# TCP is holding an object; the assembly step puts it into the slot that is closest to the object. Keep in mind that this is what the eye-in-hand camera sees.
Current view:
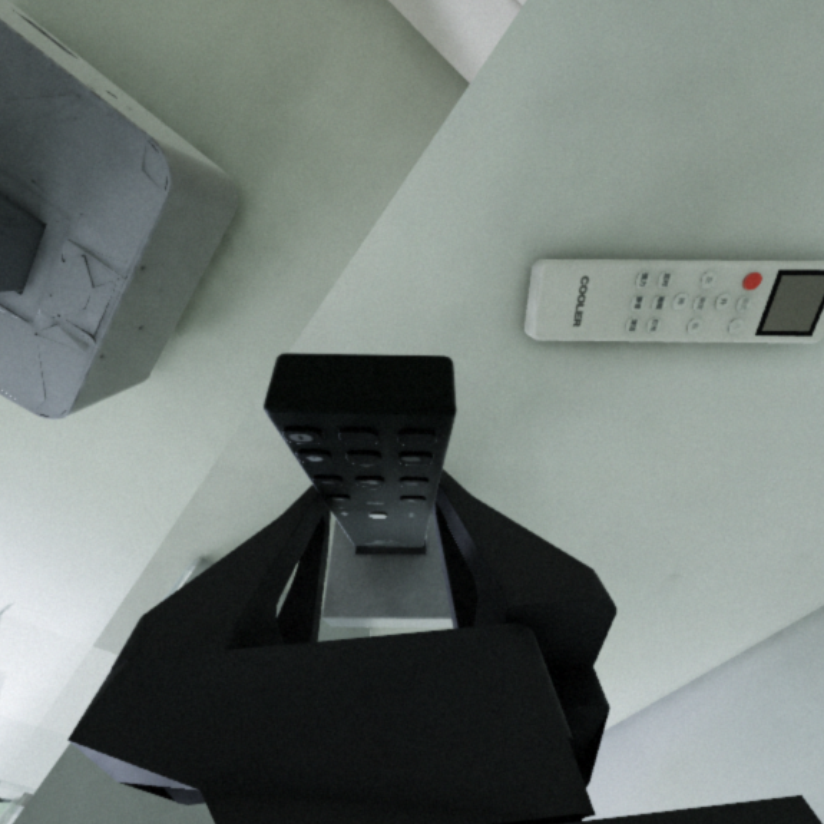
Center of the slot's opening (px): x=389, y=537
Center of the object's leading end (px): x=388, y=533
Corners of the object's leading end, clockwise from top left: x=355, y=519, x=423, y=520, x=423, y=547, x=353, y=546
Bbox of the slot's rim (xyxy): [351, 522, 427, 554]
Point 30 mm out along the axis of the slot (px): x=386, y=518
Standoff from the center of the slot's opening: 9 mm
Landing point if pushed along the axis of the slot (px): x=389, y=538
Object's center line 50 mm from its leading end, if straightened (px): x=382, y=495
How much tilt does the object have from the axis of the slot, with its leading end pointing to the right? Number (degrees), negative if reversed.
0
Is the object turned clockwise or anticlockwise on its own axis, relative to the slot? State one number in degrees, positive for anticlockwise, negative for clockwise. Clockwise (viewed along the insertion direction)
-1
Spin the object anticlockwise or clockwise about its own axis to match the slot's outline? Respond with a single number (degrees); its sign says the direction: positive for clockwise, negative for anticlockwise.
-1
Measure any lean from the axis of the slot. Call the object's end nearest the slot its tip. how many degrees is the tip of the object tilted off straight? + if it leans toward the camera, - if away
-8°
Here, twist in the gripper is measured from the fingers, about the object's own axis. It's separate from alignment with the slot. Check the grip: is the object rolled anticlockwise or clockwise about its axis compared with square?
Clockwise
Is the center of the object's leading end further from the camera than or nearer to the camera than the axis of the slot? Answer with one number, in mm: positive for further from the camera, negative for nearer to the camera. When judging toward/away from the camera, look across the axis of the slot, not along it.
0
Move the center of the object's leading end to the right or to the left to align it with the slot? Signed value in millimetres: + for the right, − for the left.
0
